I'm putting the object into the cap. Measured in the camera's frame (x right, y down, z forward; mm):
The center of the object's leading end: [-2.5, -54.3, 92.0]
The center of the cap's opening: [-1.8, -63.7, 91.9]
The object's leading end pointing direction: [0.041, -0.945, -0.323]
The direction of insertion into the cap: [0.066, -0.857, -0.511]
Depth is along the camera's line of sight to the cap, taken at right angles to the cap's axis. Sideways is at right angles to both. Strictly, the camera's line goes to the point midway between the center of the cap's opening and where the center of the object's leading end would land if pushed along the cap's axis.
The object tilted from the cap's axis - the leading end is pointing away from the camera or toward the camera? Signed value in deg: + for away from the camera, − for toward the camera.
12

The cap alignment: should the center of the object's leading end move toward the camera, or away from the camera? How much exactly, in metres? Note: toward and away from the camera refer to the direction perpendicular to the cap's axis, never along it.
Away, 0.0047 m

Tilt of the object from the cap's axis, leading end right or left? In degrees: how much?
Left, 1°
